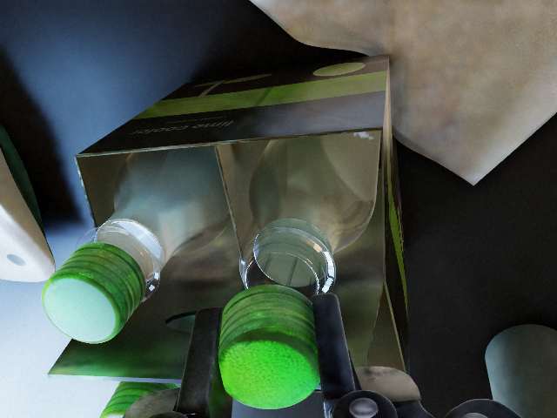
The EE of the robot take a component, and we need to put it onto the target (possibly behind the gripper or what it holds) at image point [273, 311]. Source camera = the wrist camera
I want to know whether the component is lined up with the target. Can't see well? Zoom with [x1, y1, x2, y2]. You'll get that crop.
[200, 240, 340, 380]
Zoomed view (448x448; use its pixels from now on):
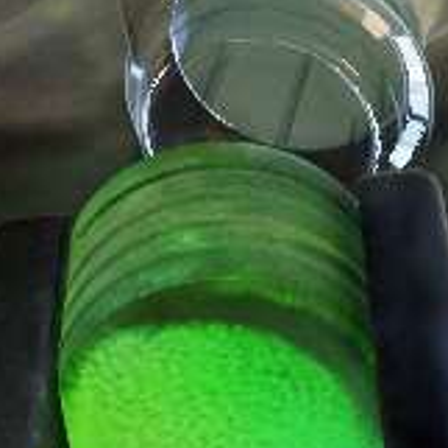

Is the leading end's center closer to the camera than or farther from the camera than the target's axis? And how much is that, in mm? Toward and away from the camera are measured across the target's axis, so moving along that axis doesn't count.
0.2 mm farther
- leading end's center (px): [222, 270]

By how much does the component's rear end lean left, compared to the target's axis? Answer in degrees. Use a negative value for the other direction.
-11

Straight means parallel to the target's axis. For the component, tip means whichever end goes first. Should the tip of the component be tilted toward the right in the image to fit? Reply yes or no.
yes
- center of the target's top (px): [234, 230]
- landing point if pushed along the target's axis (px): [235, 232]
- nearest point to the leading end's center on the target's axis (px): [221, 268]
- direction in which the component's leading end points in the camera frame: [-0.02, -0.44, 0.90]
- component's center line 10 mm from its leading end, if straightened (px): [196, 353]

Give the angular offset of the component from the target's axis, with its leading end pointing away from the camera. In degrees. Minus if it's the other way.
4

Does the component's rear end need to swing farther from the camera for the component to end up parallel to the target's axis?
yes
